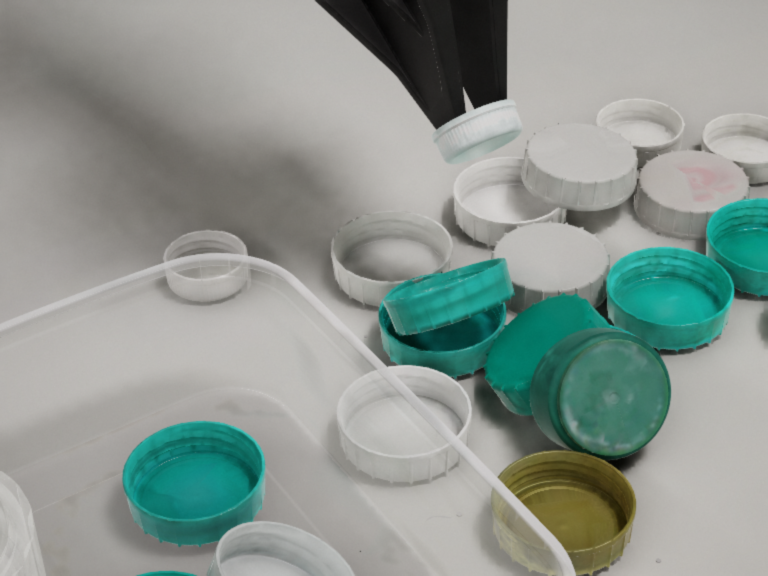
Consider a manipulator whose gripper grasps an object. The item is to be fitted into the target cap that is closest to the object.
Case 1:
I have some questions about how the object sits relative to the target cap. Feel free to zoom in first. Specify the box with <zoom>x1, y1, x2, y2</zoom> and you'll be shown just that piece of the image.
<zoom>318, 0, 768, 450</zoom>
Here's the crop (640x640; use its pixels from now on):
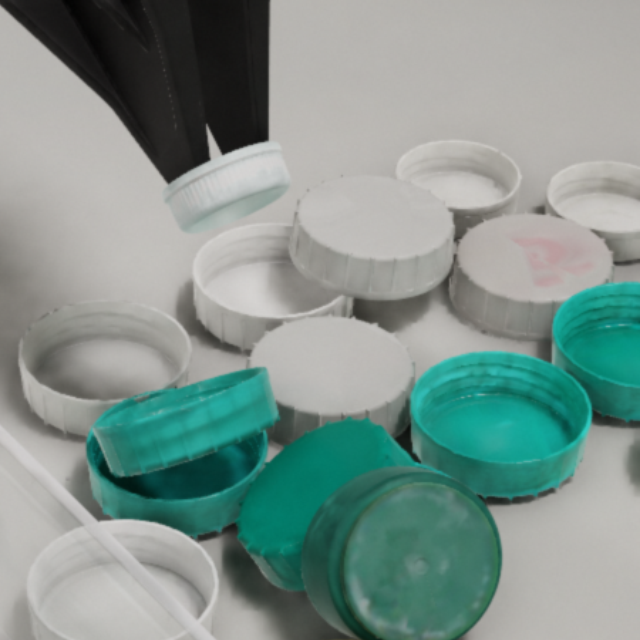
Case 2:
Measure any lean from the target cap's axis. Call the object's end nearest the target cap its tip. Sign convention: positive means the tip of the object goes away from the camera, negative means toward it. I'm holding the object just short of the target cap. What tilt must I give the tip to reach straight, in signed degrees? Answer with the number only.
11
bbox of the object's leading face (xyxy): [182, 185, 293, 236]
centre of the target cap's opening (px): (179, 397)
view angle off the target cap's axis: 85°
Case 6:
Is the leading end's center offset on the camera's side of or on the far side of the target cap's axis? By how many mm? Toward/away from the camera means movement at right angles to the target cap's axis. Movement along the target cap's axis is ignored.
Hard to tell from this view: somewhere between 9.0 mm to the camera's side and 5.0 mm to the far side. I'd look again from closer, or from another side.
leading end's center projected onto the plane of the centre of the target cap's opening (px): (289, 362)
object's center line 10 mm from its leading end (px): (219, 169)
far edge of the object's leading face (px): (240, 220)
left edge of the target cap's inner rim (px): (94, 426)
